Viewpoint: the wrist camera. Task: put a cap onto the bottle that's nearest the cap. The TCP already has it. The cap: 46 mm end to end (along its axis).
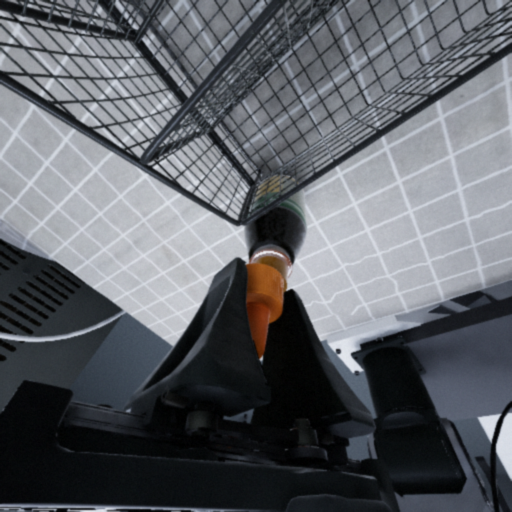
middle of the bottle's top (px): (268, 285)
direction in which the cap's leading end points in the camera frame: [0.06, -0.67, 0.74]
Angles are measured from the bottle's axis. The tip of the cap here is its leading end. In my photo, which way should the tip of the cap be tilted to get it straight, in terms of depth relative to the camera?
Away from the camera
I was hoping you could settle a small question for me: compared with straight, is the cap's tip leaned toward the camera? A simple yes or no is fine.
Yes
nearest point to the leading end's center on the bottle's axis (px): (266, 299)
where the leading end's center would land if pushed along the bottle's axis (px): (259, 268)
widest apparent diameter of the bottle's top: 38 px
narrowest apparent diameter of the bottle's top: 28 px
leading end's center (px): (256, 282)
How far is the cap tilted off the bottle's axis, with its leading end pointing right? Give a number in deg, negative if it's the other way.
-4
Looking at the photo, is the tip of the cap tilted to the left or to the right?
To the left.
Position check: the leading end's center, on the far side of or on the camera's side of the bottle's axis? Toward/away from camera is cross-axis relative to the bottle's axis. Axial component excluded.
camera's side
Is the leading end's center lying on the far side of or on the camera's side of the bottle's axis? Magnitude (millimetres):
13 mm to the camera's side
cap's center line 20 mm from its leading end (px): (254, 310)
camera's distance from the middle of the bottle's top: 16.2 cm
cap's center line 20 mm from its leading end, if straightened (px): (251, 307)
